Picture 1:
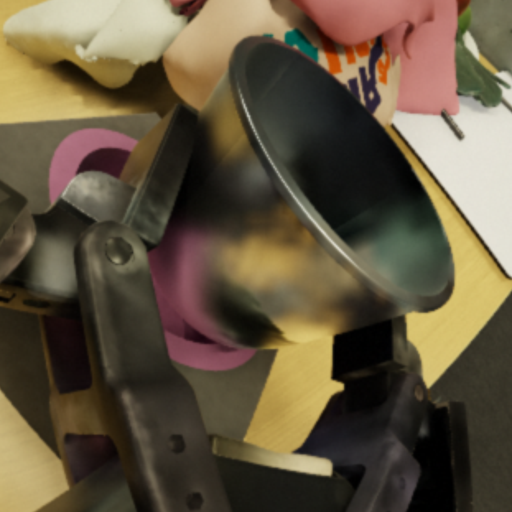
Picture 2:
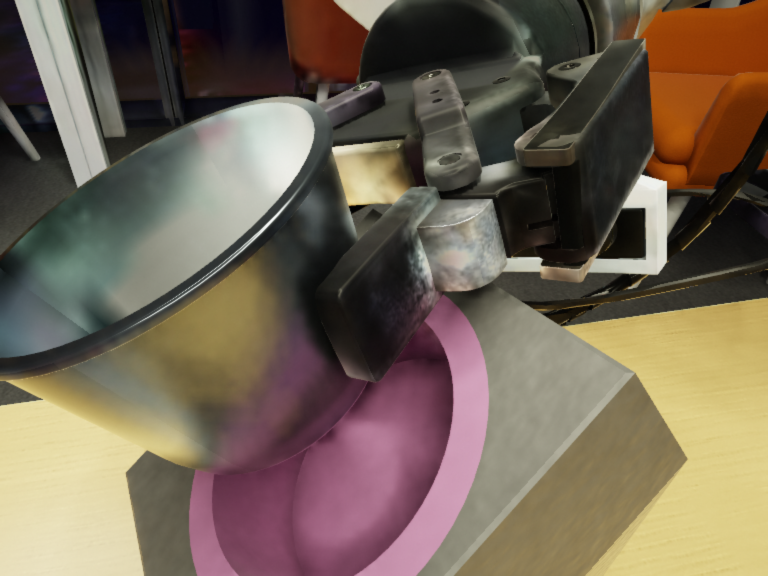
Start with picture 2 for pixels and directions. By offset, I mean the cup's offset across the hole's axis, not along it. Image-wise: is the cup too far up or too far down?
Too far up
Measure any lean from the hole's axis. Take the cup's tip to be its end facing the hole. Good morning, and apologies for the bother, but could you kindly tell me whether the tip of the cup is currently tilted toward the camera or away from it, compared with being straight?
Away
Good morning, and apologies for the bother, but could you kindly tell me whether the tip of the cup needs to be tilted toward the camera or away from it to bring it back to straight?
Toward
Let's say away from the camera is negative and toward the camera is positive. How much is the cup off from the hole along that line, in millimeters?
-13.8 mm
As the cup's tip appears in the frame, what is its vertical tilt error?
Tip tilted down
